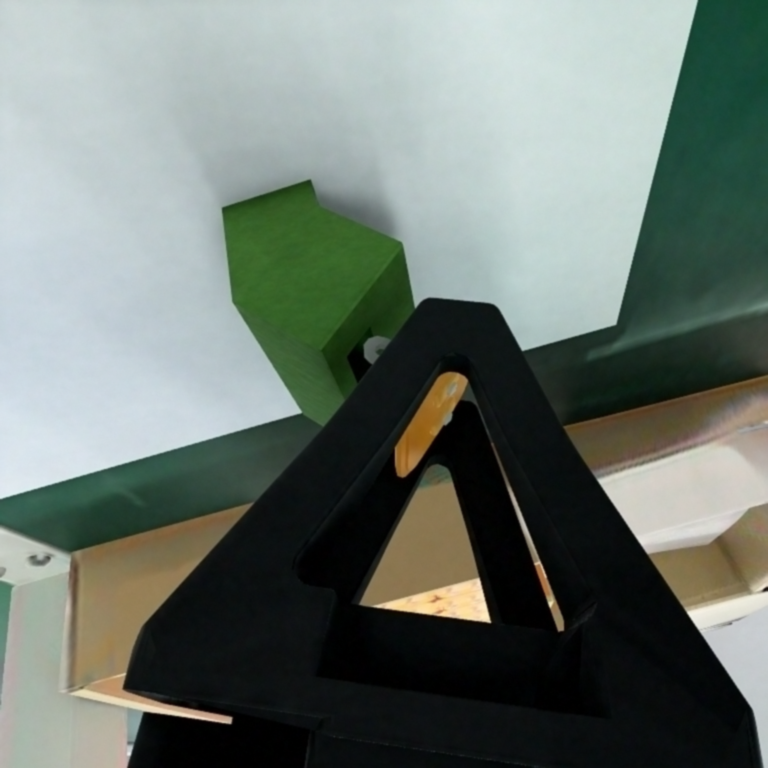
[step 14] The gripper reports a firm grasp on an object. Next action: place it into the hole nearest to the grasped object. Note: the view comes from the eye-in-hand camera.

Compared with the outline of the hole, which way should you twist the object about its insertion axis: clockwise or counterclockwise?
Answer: Twist it counterclockwise.
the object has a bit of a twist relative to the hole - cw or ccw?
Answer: cw
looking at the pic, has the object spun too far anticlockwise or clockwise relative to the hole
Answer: clockwise
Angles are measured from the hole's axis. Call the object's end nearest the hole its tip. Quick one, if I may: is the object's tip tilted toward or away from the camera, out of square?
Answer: Toward
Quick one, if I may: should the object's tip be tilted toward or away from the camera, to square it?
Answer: Away
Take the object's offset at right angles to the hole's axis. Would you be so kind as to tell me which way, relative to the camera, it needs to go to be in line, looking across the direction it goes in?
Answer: Away from the camera
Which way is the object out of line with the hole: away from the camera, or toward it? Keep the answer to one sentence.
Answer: It is out of line toward the camera.
